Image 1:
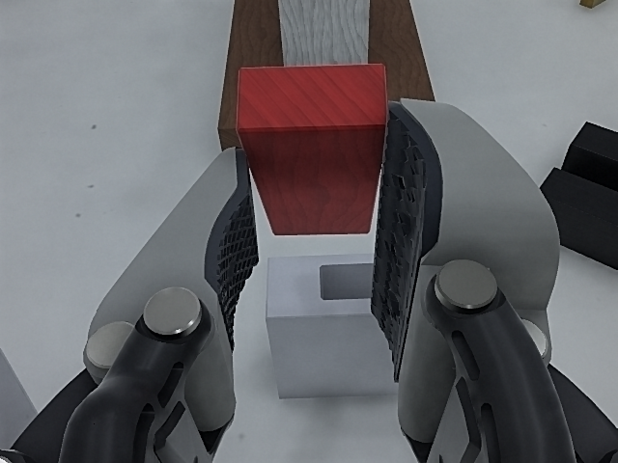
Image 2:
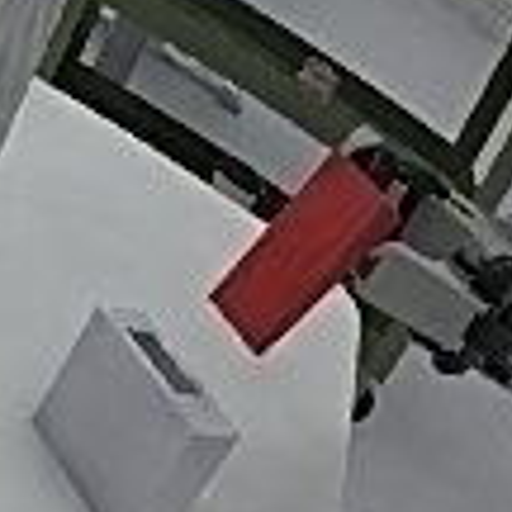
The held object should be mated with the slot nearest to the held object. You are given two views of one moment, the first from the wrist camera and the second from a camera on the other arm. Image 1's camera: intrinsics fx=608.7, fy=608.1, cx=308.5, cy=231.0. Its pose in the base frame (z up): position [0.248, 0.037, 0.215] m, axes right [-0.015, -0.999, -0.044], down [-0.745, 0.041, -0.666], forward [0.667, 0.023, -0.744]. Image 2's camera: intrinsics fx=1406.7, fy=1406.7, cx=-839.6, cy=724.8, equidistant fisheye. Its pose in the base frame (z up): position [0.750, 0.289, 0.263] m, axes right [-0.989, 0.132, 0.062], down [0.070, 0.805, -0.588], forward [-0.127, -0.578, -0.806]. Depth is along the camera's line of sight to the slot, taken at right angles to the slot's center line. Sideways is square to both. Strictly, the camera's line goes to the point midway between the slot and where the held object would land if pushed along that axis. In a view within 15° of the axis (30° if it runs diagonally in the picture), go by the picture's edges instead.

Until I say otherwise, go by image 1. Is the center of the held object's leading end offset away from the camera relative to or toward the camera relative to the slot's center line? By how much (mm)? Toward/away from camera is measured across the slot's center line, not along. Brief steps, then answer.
Image 1: leading end at (321, 227), slot at (369, 280)
Image 2: leading end at (232, 327), slot at (163, 362)
Let g be the gap along the axis, d the offset away from image 1's camera, and s the offset to the right in image 1
s ≈ -14.8 mm
In image 1 it looks 14.6 mm out along the axis: 0.61 g + 0.79 d + 0.05 s = 14.6
In image 2 it looks 23.5 mm out along the axis: 0.91 g - 0.32 d + 0.25 s = 23.5
Solving: g = 28.9 mm, d = -2.9 mm
Final answer: Toward, 2.9 mm

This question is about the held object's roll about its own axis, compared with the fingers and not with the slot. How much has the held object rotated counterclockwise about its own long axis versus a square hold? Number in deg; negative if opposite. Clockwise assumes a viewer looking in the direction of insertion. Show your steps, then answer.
Across its leading end, its midline runs from (273, 228) to (369, 226)
Square in the fingers, that would run from (273, 228) to (369, 226)
So it's rolled about 0°
Final answer: 0

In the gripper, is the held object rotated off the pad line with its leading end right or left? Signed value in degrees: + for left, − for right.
-1

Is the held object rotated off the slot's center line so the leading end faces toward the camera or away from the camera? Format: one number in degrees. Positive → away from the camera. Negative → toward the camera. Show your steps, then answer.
Leading end at (321, 227)
50 mm back along its center line: (315, 143)
If it were straight, that would be at (315, 80)
The difference has a component of 49.9 px toward the camera
At about 2.78 px/mm, that's 49.9 / 2.78 = 17.9 mm
Its top leans asin(17.9 / 50) = 21° that way, so its leading end points away from the camera
Final answer: 21

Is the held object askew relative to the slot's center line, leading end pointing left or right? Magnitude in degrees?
Left, 1°

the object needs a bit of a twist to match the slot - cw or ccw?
ccw
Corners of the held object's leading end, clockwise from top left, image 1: (273, 219), (369, 217), (370, 234), (273, 236)
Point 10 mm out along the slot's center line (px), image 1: (370, 261)
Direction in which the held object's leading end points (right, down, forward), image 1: [0.05, 0.35, 0.93]
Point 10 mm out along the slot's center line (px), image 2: (177, 339)
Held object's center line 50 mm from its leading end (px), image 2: (333, 221)
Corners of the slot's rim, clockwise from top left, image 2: (124, 328), (151, 331), (202, 396), (175, 394)
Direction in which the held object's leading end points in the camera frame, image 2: [-0.41, 0.57, 0.71]
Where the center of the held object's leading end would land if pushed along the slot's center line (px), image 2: (190, 393)
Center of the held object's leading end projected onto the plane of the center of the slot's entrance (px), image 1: (323, 286)

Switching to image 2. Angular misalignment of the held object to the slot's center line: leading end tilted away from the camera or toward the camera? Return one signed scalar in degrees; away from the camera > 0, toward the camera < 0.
-17

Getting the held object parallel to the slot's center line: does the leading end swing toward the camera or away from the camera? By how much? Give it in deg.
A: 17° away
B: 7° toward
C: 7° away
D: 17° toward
A
